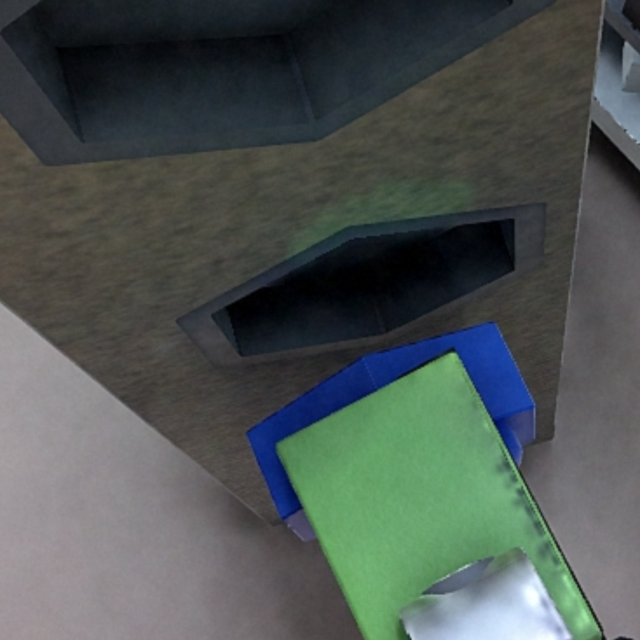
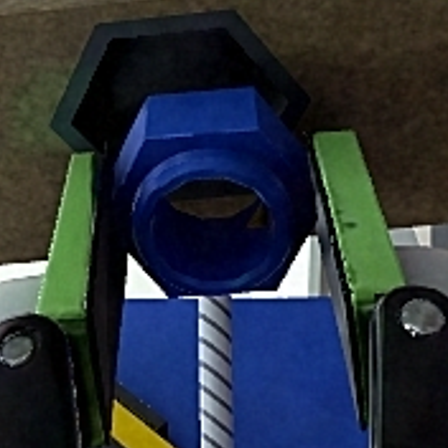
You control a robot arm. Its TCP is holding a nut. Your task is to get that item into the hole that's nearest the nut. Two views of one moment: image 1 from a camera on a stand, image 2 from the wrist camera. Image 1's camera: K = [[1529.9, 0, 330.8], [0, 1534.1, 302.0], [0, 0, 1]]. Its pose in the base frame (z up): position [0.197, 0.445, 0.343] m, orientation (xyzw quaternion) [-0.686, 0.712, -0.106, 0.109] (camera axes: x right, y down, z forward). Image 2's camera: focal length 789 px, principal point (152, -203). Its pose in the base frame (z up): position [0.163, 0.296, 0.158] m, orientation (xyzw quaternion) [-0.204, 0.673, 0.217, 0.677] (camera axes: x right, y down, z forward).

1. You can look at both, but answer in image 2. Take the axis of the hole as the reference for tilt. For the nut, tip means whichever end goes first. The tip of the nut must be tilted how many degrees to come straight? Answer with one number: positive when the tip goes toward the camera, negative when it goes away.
+6.7°
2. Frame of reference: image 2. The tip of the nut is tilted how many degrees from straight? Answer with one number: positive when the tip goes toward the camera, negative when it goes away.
-6.7°
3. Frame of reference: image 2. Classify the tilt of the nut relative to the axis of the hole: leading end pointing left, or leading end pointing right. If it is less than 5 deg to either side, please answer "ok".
ok
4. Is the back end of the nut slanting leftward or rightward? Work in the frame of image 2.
It slants leftward.
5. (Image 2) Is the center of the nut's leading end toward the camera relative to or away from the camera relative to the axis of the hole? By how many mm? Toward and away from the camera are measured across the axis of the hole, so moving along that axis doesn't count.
Away, 2.8 mm
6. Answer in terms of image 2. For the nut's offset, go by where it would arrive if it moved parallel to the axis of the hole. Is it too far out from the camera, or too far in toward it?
Too far out from the camera, 2.8 mm.
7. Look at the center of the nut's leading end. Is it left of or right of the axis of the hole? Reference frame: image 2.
Right
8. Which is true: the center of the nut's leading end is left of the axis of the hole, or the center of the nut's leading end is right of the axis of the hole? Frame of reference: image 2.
Right
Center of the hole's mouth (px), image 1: (370, 291)
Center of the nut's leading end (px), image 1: (377, 393)
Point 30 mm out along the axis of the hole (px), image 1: (439, 513)
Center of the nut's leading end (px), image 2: (210, 168)
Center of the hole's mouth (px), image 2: (179, 112)
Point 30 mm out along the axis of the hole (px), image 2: (184, 242)
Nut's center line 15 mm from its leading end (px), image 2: (212, 229)
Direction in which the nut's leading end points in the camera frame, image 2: [0.04, -0.24, 0.97]
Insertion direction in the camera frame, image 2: [0.00, -0.35, 0.94]
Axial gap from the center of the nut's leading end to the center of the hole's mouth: 12.0 mm
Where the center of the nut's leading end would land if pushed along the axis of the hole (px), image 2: (206, 122)
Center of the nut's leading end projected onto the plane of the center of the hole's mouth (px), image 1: (351, 309)
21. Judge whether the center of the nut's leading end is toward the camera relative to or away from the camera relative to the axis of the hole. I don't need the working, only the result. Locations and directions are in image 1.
Away
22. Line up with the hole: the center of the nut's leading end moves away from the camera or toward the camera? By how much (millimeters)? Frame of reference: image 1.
Toward, 5.3 mm
